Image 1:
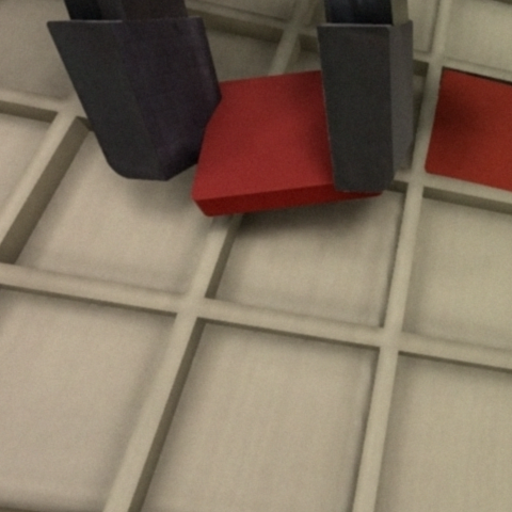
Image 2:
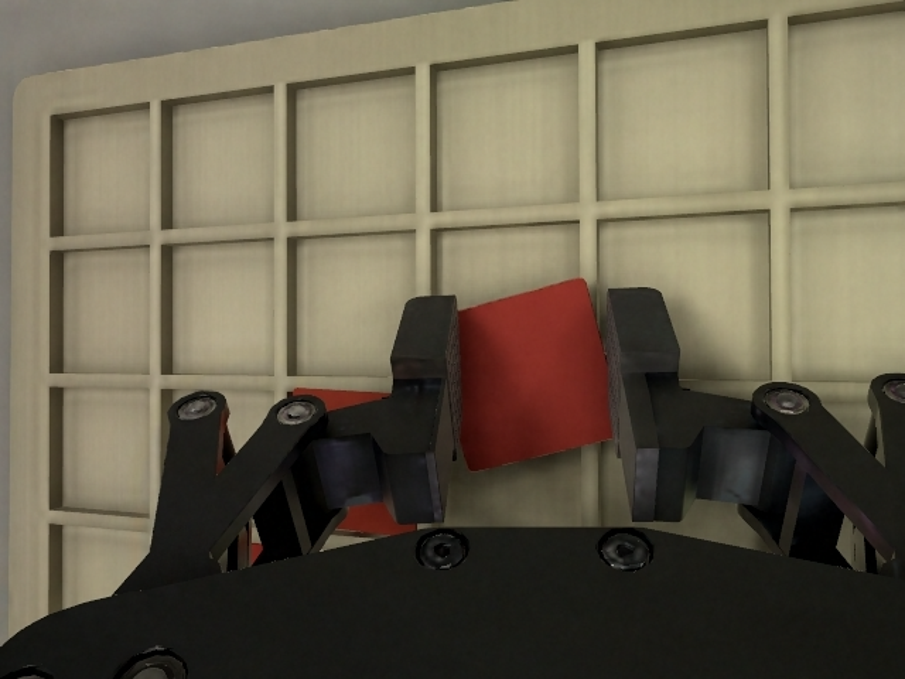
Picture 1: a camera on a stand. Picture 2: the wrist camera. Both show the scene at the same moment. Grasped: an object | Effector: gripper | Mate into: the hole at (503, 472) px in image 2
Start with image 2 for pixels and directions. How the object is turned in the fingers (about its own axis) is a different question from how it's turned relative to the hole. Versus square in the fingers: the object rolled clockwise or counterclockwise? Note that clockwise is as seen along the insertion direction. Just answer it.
Counterclockwise

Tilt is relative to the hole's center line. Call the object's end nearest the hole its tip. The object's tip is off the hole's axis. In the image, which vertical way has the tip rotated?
Up

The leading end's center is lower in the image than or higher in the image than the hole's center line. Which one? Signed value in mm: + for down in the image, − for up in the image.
-17.2

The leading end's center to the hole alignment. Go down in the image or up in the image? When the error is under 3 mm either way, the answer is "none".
Down

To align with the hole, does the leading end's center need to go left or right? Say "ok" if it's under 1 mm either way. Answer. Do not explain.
Left

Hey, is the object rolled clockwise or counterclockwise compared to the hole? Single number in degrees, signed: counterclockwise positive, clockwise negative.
+14
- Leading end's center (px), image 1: (297, 144)
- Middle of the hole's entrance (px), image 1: (351, 97)
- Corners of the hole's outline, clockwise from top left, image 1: (297, 32), (429, 62), (411, 169), (259, 139)
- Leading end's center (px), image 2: (525, 373)
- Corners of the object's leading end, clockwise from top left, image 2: (428, 318), (583, 275), (624, 430), (470, 467)
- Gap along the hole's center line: 5.7 mm
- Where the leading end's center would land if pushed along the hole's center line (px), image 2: (533, 372)
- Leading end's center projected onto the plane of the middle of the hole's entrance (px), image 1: (301, 166)

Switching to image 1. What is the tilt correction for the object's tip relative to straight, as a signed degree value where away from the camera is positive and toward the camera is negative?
+11°

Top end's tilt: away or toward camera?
away

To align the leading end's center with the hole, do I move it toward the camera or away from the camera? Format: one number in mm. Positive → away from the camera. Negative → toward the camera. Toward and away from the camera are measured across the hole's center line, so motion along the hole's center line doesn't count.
+15.0

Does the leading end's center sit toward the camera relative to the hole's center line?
Yes
